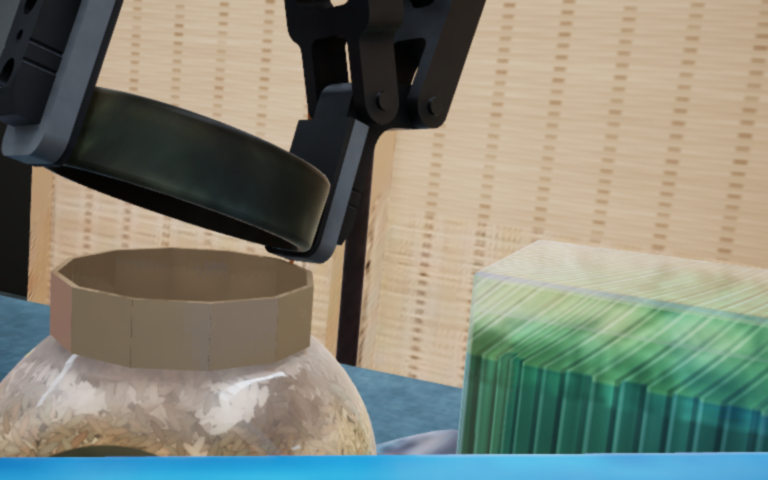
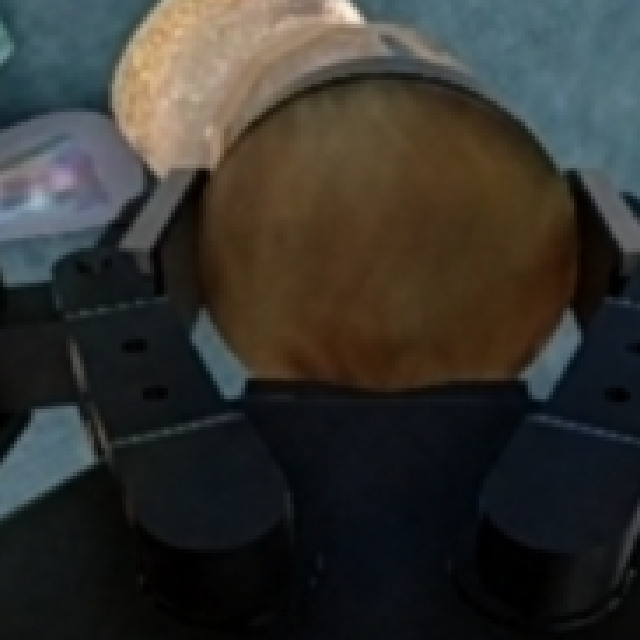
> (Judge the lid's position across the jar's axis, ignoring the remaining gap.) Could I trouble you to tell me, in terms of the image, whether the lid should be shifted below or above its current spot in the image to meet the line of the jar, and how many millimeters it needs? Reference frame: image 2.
Above, 7.8 mm
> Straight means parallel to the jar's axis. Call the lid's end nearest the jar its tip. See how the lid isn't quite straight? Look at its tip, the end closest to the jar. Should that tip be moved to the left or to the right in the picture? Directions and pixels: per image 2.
Left
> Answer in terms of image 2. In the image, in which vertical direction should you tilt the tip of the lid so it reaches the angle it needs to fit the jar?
Down
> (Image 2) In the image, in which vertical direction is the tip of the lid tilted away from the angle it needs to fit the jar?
Up
